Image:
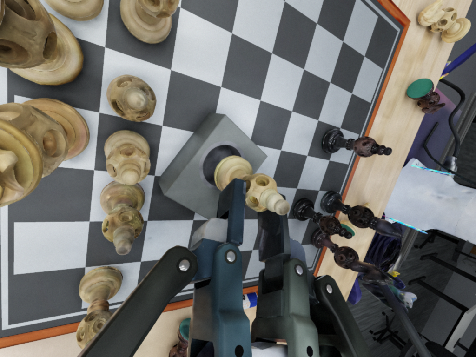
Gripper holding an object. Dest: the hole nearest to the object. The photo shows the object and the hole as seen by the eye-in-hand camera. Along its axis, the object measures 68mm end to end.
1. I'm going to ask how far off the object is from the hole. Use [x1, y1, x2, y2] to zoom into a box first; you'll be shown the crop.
[160, 110, 320, 270]
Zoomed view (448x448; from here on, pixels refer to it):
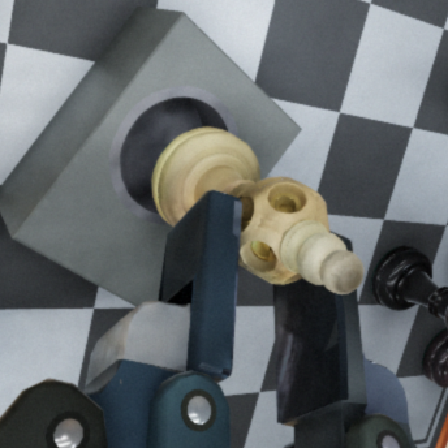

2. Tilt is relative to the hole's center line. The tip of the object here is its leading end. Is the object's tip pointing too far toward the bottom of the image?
Yes

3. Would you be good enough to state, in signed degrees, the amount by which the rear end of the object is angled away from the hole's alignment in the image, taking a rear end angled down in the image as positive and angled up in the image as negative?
-3°

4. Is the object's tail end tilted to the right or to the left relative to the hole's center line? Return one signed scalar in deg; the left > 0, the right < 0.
3

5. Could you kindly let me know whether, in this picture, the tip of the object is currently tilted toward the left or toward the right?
The tip is tilted toward the right.

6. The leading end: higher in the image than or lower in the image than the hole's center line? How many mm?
Lower, 6.1 mm
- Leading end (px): (200, 179)
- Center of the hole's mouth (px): (177, 157)
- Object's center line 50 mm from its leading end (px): (300, 243)
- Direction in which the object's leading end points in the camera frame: [-0.42, -0.27, 0.87]
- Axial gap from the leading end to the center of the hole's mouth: 2.4 mm
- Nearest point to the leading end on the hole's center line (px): (181, 159)
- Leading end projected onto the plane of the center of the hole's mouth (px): (196, 176)
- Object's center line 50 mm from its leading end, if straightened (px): (311, 252)
